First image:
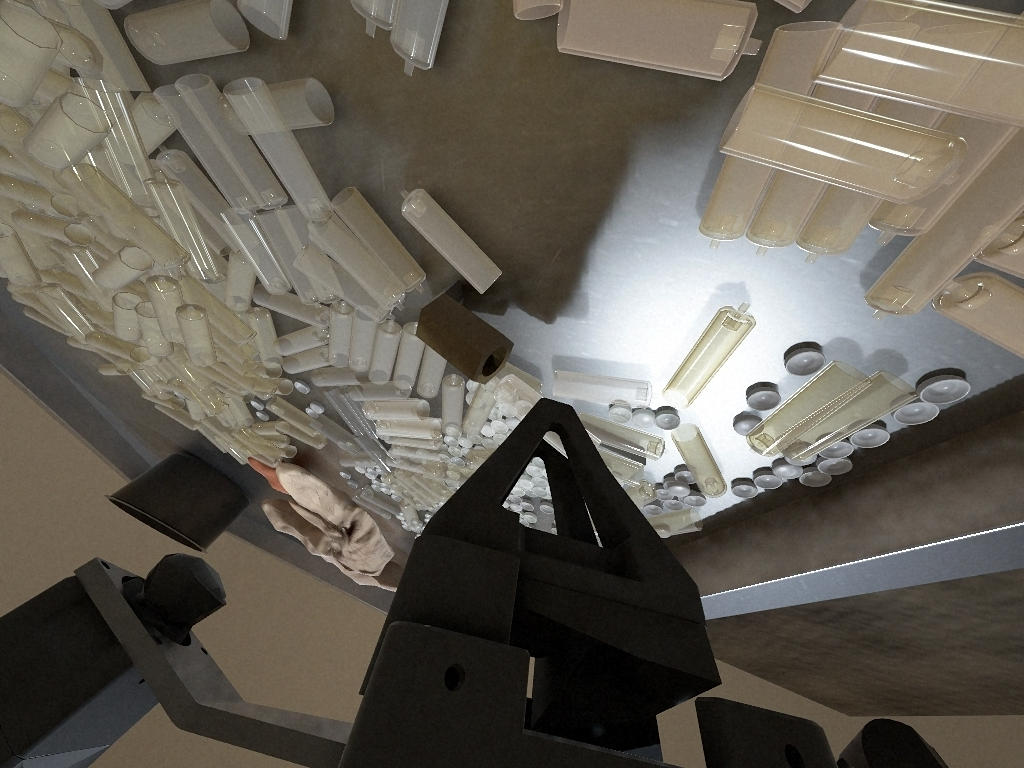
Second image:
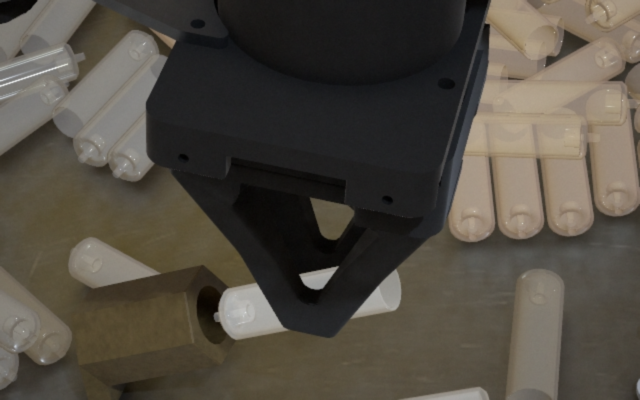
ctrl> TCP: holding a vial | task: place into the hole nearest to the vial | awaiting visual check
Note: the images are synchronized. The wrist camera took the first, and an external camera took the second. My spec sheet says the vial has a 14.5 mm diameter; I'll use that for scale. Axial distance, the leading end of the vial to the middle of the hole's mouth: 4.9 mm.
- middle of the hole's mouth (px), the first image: (494, 361)
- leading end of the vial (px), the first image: (494, 379)
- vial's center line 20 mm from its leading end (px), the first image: (527, 405)
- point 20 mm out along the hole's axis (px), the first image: (527, 386)
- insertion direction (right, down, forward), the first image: [-0.75, -0.58, 0.32]
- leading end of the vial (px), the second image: (216, 317)
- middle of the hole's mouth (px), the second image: (212, 314)
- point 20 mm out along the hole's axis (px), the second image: (273, 302)
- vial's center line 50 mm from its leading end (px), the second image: (376, 286)
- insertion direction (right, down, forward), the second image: [-0.87, 0.20, 0.45]
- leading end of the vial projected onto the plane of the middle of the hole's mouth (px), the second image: (201, 320)
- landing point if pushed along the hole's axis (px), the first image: (487, 373)
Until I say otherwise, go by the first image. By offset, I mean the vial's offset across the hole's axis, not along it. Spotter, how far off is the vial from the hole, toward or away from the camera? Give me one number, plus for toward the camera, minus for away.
-2 mm
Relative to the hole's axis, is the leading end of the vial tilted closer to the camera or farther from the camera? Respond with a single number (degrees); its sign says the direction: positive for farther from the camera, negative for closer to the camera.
0
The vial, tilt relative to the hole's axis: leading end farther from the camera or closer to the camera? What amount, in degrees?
0°
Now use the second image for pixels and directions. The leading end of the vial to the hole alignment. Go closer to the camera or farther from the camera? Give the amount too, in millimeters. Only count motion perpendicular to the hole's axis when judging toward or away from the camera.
farther, 7 mm
